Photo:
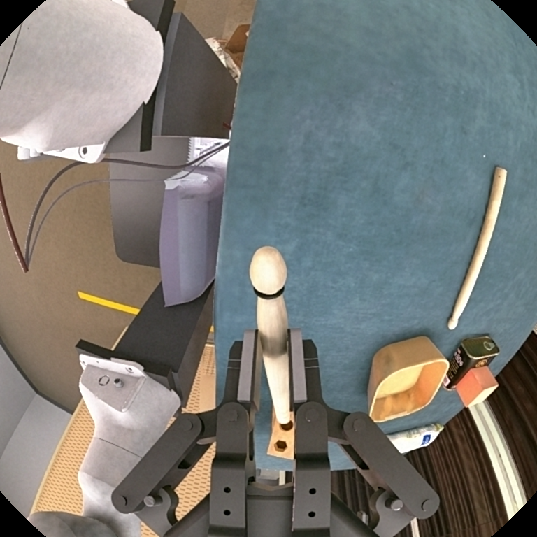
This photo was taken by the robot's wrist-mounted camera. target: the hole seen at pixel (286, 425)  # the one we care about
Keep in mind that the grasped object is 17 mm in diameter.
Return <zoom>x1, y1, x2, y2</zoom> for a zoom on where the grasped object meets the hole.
<zoom>250, 370, 350, 470</zoom>
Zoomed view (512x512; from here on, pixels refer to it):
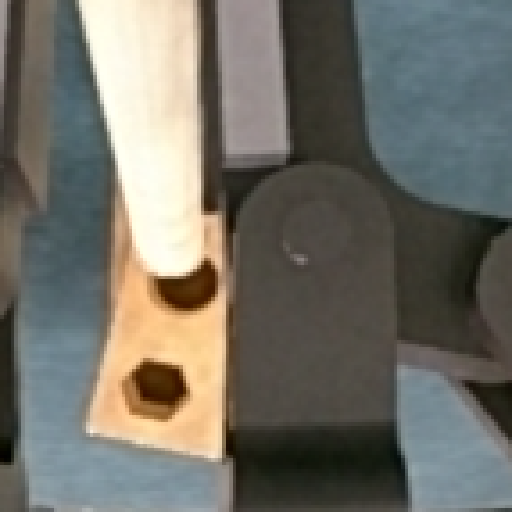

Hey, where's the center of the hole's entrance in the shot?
(182, 282)

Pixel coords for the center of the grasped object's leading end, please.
(170, 241)

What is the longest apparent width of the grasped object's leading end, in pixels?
77 px

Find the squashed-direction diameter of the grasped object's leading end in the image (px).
69 px

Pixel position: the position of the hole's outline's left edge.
(145, 283)

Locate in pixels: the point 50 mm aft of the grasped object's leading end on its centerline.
(163, 181)

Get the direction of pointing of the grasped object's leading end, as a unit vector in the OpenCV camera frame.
[0.08, 0.75, 0.65]

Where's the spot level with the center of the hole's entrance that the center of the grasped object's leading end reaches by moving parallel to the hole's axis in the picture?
(175, 242)

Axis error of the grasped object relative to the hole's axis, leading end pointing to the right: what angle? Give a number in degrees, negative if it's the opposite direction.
-1.4

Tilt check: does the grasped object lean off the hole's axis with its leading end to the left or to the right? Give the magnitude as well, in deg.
Left, 1.4°

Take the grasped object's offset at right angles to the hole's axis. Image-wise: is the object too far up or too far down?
Too far up

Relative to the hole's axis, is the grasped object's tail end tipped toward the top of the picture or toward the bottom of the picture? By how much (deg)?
Up, 13.0°
